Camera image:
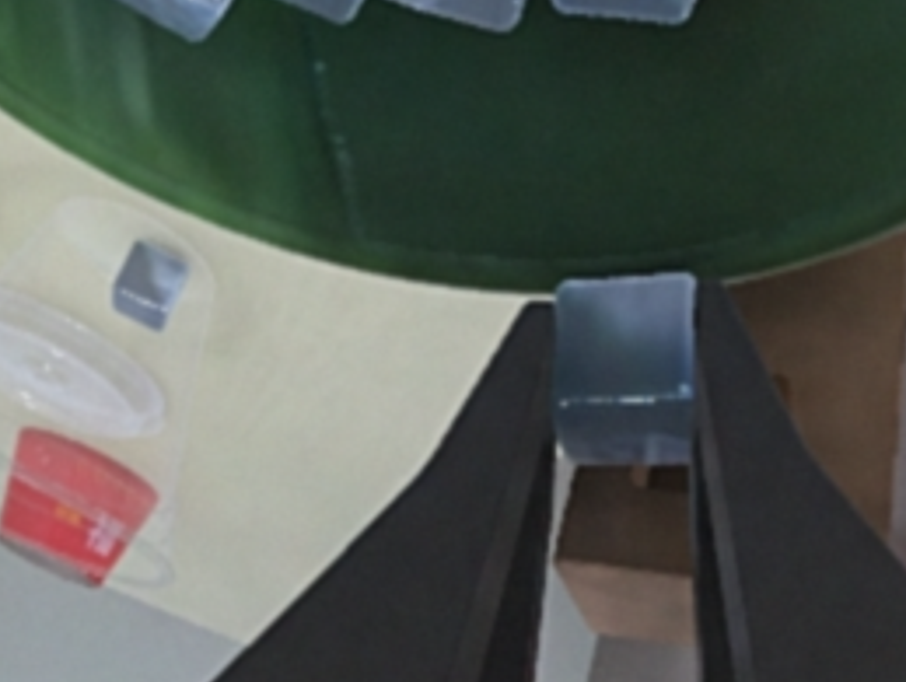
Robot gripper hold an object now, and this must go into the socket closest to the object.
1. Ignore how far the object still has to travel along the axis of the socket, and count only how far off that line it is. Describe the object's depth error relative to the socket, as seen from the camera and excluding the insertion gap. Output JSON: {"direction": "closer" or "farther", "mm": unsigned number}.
{"direction": "farther", "mm": 1}
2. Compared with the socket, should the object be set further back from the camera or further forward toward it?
Further forward
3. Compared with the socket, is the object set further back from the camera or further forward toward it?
Further back
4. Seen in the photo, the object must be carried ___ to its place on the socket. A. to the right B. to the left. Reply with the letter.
A
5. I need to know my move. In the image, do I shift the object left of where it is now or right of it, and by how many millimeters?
Right of it, 8 mm
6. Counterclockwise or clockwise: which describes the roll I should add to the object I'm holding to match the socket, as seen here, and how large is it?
Clockwise, 8.8°.
